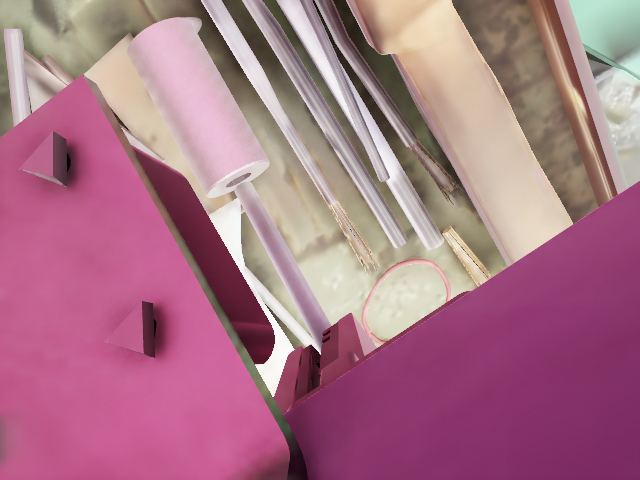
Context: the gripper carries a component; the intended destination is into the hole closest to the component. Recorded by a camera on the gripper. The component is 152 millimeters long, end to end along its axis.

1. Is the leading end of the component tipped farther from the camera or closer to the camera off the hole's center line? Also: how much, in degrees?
farther, 22.7°

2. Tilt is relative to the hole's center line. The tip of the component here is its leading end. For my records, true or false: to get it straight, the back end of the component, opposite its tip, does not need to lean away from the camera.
False

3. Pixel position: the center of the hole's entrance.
[238, 180]

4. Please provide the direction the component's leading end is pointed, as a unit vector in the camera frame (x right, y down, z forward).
[-0.46, -0.77, 0.44]

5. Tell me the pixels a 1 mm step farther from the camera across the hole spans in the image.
0.8

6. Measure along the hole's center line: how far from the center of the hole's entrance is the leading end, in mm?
2.5 mm

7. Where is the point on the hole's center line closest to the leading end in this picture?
[243, 188]

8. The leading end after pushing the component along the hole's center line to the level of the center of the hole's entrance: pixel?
[238, 179]

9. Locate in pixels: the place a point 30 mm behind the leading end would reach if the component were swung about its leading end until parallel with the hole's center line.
[302, 293]
